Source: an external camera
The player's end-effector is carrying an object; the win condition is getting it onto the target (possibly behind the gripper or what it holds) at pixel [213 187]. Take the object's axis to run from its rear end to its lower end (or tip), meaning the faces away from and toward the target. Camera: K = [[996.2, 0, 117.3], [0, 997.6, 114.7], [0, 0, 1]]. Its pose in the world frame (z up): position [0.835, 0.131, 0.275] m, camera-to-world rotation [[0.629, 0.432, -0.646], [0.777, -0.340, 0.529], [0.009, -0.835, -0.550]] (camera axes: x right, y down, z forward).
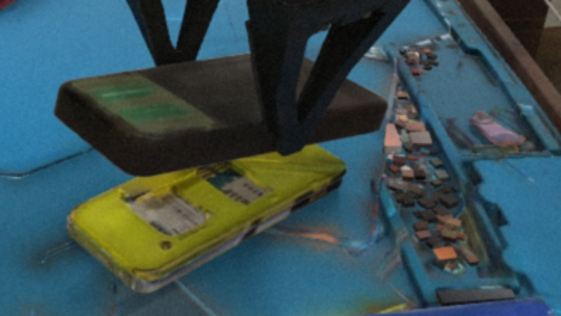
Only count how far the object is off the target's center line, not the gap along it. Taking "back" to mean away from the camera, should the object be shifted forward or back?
back
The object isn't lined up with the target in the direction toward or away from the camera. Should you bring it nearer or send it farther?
Farther
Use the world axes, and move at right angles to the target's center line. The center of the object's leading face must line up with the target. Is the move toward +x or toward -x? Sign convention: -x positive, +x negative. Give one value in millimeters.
+1.6
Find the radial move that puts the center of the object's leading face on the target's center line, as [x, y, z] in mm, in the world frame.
[-1.6, 2.1, 0.0]
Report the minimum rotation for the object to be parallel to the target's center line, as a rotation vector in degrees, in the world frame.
[12, 2, 0]
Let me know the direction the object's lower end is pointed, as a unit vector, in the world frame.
[0.03, -0.22, -0.98]
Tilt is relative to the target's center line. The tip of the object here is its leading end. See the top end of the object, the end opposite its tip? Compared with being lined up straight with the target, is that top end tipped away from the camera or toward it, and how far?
Away from the camera, 10.2 degrees.
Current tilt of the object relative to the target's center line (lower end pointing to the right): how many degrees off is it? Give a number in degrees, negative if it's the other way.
-7.4
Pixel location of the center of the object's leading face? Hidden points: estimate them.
(218, 118)
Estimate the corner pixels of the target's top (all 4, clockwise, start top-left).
(64, 210), (264, 112), (353, 165), (148, 280)
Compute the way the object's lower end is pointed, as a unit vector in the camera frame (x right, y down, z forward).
[-0.16, 0.90, 0.40]
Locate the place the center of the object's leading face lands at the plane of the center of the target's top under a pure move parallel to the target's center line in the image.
(212, 190)
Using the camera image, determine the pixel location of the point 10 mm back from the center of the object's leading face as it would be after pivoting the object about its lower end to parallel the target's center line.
(219, 97)
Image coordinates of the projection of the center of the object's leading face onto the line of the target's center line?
(219, 114)
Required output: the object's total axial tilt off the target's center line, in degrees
12.6 deg
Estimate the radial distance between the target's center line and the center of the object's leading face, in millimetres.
2.7 mm
